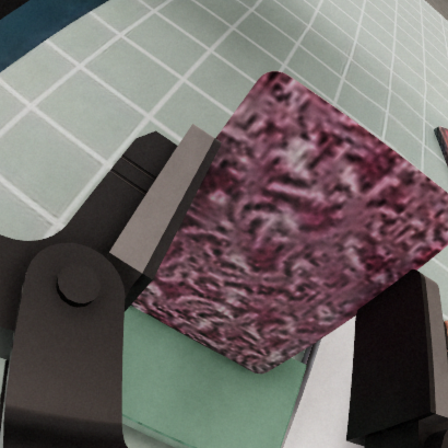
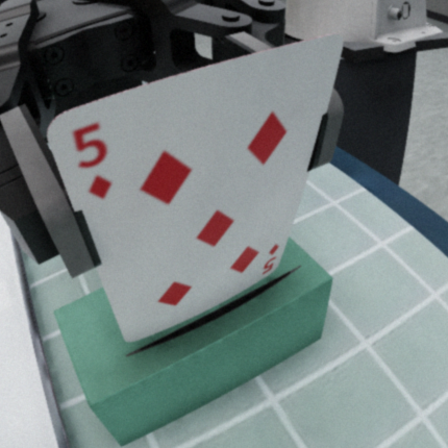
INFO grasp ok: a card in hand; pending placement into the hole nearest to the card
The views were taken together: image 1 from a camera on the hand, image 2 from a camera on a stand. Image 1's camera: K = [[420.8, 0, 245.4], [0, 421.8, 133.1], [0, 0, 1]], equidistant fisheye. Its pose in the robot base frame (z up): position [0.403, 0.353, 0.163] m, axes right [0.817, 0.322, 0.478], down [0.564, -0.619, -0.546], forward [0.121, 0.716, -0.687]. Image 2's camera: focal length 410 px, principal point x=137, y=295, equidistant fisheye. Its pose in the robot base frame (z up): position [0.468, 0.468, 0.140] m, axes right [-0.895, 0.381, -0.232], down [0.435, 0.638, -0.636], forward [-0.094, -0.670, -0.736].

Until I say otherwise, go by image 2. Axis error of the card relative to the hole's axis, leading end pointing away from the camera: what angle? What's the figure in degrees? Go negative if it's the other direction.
14

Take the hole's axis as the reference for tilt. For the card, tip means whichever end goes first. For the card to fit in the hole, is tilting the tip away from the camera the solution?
No

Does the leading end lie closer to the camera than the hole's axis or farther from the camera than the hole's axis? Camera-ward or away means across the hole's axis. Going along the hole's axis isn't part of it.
Farther

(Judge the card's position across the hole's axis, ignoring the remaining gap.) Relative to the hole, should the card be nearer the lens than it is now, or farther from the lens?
Nearer

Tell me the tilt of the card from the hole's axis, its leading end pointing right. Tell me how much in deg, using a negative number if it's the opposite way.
-7

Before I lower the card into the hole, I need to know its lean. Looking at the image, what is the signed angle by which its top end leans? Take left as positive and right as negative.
-7°
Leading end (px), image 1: x=186, y=336
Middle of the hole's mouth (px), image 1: x=176, y=325
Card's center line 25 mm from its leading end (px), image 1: x=227, y=301
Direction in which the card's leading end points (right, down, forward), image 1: [-0.54, 0.70, 0.47]
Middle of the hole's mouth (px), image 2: x=221, y=311
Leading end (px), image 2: x=206, y=307
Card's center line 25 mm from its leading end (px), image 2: x=210, y=266
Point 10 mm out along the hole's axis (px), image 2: x=218, y=291
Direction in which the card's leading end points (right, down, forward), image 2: [0.11, 0.45, 0.89]
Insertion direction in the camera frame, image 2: [0.23, 0.64, 0.74]
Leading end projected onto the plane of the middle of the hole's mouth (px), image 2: x=207, y=311
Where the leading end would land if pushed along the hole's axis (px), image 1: x=183, y=337

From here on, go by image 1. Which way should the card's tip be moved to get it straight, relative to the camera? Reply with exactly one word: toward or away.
away

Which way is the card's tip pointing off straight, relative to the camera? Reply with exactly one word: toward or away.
toward
